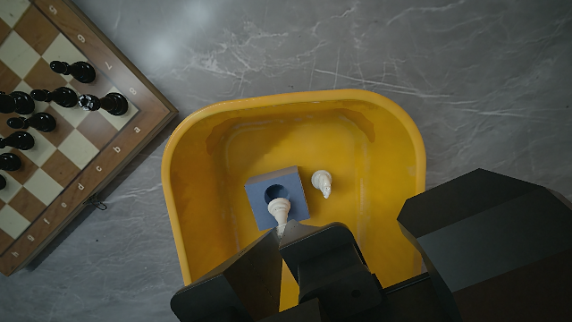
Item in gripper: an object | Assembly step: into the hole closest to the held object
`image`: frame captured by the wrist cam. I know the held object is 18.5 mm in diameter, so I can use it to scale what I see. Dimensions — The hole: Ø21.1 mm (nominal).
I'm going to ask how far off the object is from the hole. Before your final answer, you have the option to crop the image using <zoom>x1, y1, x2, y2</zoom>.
<zoom>230, 160, 330, 260</zoom>
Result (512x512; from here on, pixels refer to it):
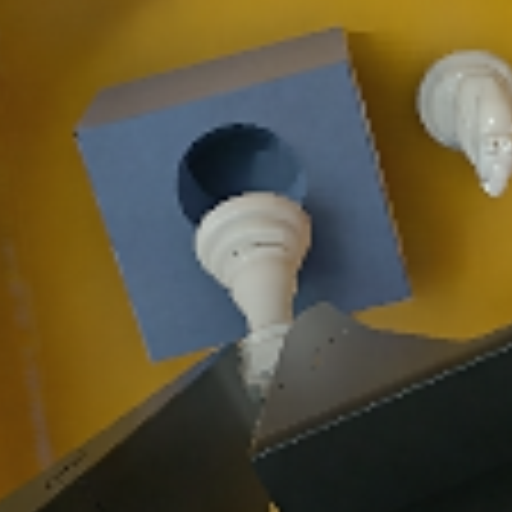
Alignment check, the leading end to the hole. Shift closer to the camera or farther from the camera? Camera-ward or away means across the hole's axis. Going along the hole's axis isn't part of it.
Closer
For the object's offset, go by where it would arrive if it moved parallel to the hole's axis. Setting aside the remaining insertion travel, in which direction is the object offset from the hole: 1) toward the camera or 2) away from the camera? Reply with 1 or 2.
2
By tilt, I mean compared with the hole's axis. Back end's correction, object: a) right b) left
b
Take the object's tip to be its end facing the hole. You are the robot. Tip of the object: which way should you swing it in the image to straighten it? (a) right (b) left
a
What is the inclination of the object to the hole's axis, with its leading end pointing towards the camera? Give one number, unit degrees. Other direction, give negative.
24
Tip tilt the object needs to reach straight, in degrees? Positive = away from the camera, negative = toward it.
+24°
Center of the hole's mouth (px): (240, 185)
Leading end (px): (251, 230)
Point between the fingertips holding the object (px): (287, 345)
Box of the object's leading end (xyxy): [194, 189, 308, 268]
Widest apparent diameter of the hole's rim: 129 px
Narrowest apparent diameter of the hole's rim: 121 px
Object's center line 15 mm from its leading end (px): (268, 307)
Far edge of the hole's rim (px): (234, 245)
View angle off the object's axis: 50 degrees
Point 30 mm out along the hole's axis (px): (230, 269)
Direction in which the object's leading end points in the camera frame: [-0.19, -0.60, 0.78]
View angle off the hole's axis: 22 degrees
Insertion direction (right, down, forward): [0.00, -0.22, 0.98]
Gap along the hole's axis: 4.8 mm
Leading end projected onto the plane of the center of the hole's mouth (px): (252, 218)
